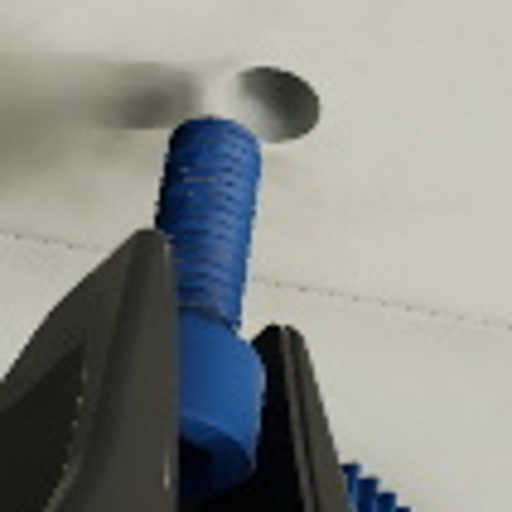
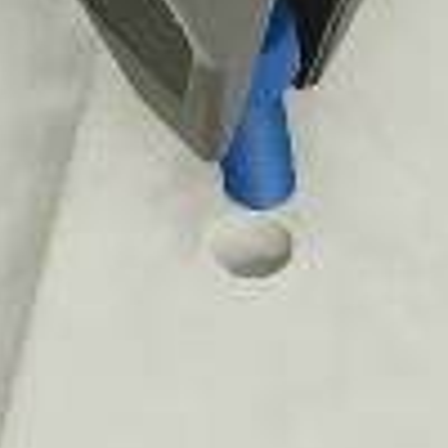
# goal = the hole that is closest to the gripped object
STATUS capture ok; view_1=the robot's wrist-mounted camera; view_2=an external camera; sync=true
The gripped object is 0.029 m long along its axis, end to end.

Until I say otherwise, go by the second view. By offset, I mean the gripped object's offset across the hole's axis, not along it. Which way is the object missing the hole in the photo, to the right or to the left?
It's missing it to the right.
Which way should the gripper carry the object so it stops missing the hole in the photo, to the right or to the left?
It should carry it to the left.
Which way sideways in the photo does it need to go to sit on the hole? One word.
left
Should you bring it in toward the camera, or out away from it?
In toward the camera
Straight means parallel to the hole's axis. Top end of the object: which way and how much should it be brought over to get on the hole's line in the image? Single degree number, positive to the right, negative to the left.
6°
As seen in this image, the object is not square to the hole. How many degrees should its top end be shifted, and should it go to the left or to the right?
6 degrees, to the right
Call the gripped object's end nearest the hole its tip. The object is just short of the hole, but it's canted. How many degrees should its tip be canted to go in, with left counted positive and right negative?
+6°
